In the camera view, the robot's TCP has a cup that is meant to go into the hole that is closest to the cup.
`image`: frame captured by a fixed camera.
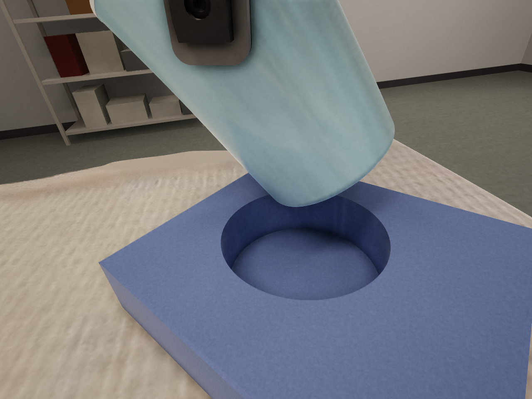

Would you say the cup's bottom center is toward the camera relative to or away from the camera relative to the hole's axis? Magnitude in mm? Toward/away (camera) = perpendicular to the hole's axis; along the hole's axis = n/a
30 mm away

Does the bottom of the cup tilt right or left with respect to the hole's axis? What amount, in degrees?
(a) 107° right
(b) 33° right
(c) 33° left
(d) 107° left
b

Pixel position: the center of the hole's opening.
[302, 232]

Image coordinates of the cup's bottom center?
[330, 163]

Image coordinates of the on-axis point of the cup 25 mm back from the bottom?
[302, 123]

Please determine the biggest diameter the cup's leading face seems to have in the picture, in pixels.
134

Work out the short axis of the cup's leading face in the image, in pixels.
55

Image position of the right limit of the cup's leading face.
[394, 129]

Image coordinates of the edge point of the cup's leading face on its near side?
[333, 200]

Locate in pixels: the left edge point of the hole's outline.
[222, 229]

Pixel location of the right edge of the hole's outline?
[389, 236]

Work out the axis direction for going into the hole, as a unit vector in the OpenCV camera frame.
[0.07, 0.84, 0.54]

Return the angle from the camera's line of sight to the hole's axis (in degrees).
50

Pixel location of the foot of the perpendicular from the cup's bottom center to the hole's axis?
[301, 195]

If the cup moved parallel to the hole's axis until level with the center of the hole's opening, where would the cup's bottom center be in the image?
[329, 197]
